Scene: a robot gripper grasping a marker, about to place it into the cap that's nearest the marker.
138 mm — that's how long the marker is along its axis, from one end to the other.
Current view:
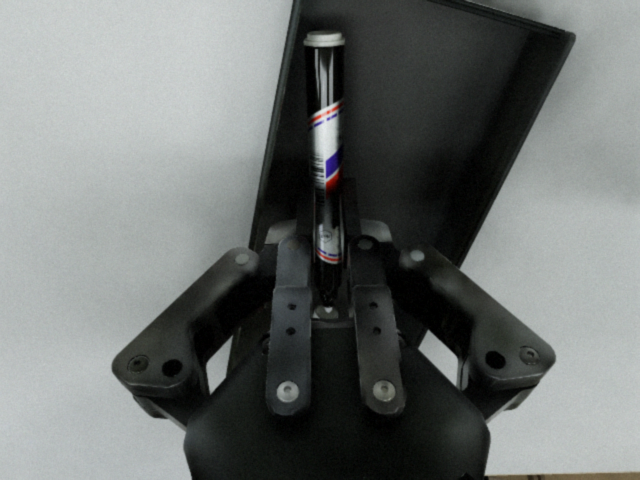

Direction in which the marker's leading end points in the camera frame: [0.02, 0.84, 0.54]
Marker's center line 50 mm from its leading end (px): (327, 234)
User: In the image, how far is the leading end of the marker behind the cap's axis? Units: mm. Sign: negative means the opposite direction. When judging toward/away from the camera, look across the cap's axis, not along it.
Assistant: -5.0
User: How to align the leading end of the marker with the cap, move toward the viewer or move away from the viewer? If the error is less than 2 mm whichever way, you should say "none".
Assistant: Away
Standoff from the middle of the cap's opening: 4.7 mm
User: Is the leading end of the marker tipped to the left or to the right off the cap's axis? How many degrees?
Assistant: Right, 14°
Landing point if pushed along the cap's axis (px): (326, 318)
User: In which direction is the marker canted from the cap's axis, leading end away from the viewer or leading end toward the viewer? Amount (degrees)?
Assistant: Away, 3°
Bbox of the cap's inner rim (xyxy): [316, 304, 336, 319]
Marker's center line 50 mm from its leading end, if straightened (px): (353, 236)
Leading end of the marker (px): (328, 312)
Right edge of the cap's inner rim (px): (336, 315)
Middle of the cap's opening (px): (326, 312)
